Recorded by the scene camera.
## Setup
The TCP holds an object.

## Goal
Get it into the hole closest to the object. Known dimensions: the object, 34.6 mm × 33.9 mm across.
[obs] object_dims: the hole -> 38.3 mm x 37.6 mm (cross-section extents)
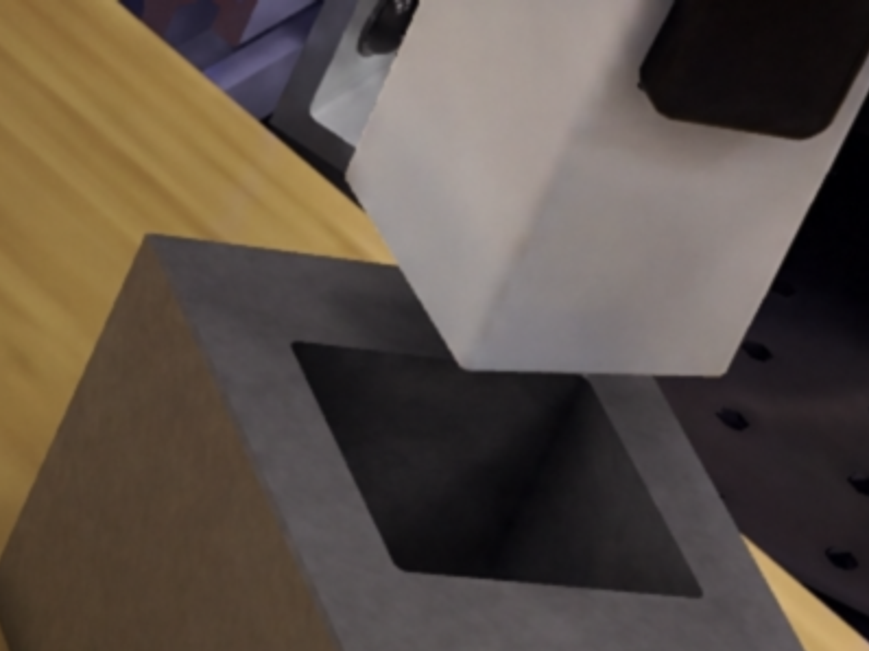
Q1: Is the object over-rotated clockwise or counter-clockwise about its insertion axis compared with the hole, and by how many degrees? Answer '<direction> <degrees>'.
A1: counter-clockwise 5
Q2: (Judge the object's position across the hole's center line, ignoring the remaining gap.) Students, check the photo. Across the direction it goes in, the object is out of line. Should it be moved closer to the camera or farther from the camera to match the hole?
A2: Closer
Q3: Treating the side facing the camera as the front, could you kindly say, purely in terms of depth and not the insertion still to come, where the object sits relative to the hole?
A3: Behind it
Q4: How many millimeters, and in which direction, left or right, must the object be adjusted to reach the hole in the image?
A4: 6.0 mm, right
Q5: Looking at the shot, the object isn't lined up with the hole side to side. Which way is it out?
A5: Left
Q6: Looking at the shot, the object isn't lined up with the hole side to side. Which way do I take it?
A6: Right
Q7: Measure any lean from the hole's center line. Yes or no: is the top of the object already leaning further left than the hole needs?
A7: yes
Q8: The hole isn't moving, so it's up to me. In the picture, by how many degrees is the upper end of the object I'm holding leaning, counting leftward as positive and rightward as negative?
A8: 2°
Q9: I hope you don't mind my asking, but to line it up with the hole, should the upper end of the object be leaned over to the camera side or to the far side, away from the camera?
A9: Far side
